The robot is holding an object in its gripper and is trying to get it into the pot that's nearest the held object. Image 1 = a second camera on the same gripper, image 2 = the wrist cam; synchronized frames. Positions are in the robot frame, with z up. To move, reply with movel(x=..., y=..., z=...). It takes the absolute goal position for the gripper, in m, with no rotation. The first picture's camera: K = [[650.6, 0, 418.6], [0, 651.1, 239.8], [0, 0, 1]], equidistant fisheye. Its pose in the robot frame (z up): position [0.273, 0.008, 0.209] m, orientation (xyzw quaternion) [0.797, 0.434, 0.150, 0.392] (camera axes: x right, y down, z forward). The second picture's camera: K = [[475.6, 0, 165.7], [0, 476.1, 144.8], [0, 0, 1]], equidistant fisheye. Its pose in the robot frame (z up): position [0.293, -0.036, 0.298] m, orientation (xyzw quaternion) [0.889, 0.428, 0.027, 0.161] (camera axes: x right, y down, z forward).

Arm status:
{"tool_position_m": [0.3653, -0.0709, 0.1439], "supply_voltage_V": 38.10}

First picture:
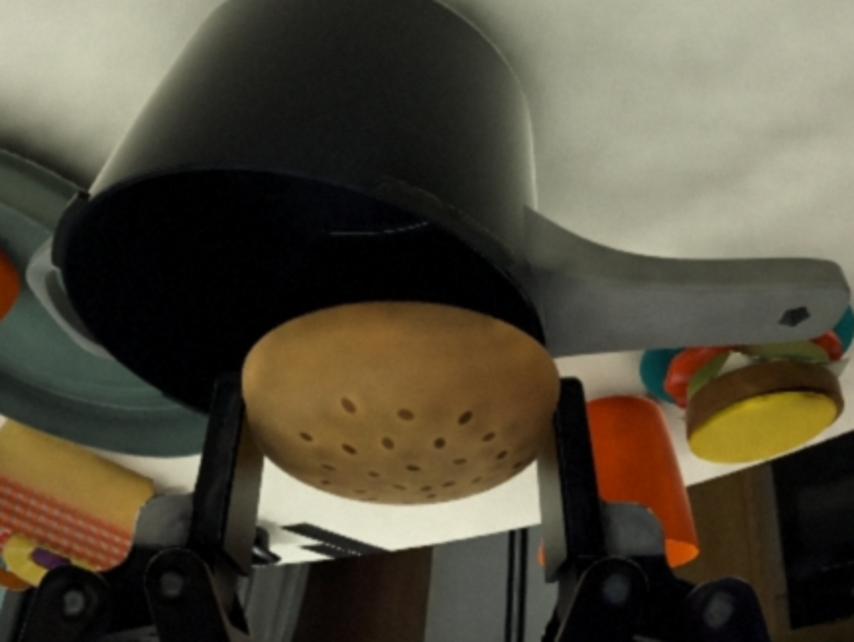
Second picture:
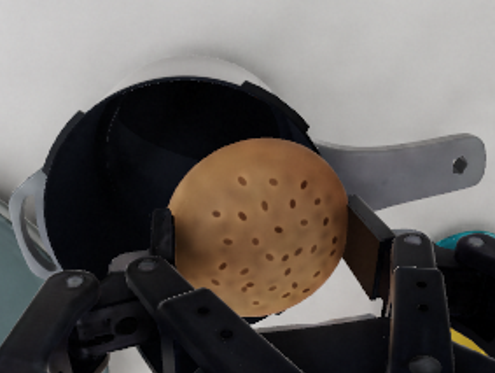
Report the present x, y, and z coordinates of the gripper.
[0.3653, -0.0709, 0.1439]
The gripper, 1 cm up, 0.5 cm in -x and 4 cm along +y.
movel(x=0.3603, y=-0.0309, z=0.1539)
